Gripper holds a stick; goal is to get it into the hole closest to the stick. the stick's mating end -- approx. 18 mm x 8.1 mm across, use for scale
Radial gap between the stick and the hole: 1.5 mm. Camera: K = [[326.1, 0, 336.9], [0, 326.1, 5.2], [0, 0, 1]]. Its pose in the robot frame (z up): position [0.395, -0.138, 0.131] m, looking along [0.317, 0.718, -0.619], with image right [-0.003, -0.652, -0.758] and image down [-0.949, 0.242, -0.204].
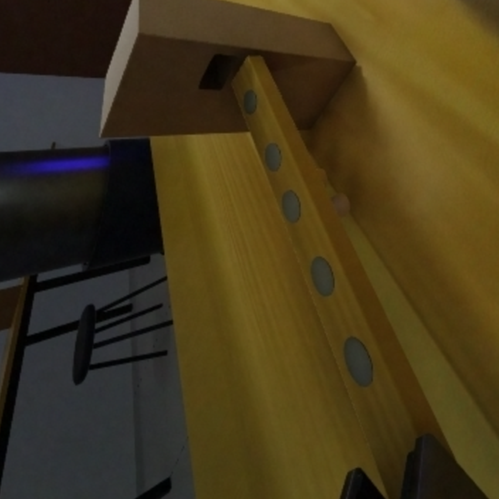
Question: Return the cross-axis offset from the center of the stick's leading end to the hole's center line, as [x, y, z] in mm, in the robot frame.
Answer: [-4.0, 4.6, 10.3]
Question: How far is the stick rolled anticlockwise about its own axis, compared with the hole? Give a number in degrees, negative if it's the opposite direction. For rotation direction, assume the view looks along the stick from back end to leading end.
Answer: -1
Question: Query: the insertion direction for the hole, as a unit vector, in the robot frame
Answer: [0.76, 0.65, 0.00]
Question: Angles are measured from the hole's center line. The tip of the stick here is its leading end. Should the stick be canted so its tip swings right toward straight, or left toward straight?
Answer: Right
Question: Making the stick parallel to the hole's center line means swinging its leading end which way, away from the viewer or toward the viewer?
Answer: away
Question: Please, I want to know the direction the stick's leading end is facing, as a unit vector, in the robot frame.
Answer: [0.80, 0.59, 0.13]
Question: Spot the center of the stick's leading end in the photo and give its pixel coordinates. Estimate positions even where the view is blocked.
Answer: (246, 69)
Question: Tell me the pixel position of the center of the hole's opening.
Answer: (217, 72)
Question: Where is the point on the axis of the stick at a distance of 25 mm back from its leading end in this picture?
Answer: (266, 115)
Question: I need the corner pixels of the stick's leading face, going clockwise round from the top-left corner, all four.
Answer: (247, 55), (262, 55), (245, 82), (230, 83)
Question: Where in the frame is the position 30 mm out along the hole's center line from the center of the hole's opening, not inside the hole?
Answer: (231, 128)
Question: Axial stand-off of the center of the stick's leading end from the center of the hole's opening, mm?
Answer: 3.0 mm
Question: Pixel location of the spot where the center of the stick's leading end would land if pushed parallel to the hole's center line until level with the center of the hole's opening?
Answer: (244, 64)
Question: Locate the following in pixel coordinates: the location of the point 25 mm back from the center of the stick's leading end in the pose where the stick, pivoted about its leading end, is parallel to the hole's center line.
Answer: (260, 113)
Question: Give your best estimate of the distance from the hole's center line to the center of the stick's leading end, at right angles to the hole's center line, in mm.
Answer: 12.0
